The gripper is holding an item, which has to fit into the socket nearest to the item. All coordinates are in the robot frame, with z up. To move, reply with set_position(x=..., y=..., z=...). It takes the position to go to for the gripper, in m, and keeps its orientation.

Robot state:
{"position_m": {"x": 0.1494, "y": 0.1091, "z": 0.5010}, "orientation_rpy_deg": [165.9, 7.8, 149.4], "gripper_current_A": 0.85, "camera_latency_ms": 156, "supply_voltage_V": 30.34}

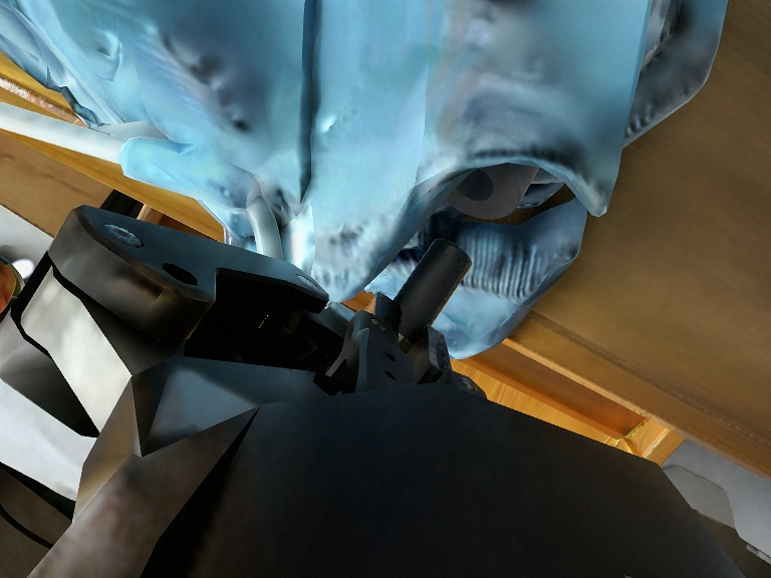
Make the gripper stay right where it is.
set_position(x=0.1494, y=0.1091, z=0.5010)
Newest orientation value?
[165.9, 7.8, 149.4]
